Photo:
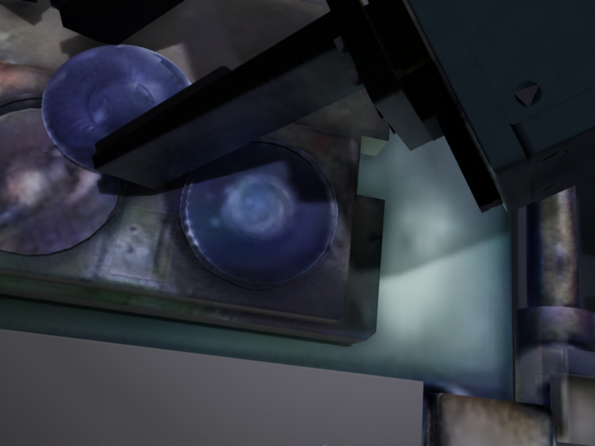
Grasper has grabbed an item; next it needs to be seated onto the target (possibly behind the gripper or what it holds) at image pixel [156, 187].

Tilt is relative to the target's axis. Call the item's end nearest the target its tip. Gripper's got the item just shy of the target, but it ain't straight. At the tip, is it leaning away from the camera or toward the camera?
Toward
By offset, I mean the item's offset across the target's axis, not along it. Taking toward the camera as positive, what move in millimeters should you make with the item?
25 mm
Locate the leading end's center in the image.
[122, 106]
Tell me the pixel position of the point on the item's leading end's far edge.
[119, 45]
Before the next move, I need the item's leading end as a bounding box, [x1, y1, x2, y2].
[42, 45, 198, 174]
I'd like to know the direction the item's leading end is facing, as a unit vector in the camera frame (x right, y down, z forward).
[-0.19, 0.37, 0.91]
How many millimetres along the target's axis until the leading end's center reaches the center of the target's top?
4 mm
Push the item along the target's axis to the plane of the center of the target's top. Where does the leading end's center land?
[122, 113]
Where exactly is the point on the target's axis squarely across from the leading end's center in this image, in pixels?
[156, 182]
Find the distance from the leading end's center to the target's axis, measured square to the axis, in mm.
26 mm
